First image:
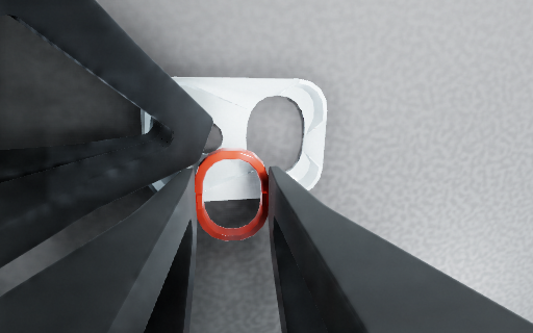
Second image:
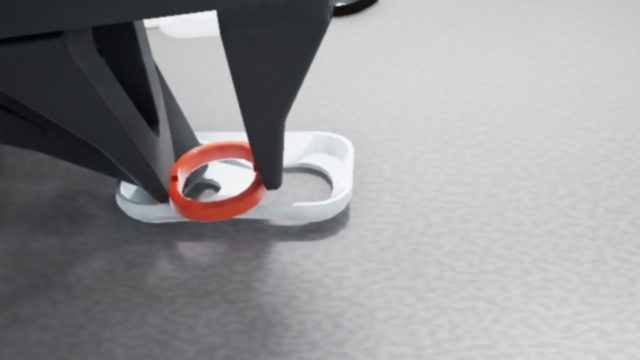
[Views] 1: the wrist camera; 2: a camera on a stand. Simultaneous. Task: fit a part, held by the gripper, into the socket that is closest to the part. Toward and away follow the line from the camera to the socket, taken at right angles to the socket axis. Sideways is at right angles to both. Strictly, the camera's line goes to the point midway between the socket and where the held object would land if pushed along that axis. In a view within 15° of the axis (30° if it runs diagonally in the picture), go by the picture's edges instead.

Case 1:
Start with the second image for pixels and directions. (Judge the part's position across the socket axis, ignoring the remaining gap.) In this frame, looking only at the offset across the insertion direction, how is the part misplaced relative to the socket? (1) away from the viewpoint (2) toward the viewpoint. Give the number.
2
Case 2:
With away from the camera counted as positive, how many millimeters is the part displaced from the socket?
-14 mm
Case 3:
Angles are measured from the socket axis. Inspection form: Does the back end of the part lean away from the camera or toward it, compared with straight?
The back end leans 1.9° toward the camera.
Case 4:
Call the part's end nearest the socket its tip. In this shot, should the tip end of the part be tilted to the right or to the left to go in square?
It should be tilted to the left.
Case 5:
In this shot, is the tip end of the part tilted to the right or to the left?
It's tilted to the right.
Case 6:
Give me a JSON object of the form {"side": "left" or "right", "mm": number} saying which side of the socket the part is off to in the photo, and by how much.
{"side": "left", "mm": 4}
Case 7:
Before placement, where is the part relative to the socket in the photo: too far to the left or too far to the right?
It's too far to the left.
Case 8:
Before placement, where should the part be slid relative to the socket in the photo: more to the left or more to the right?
It should be slid more to the right.
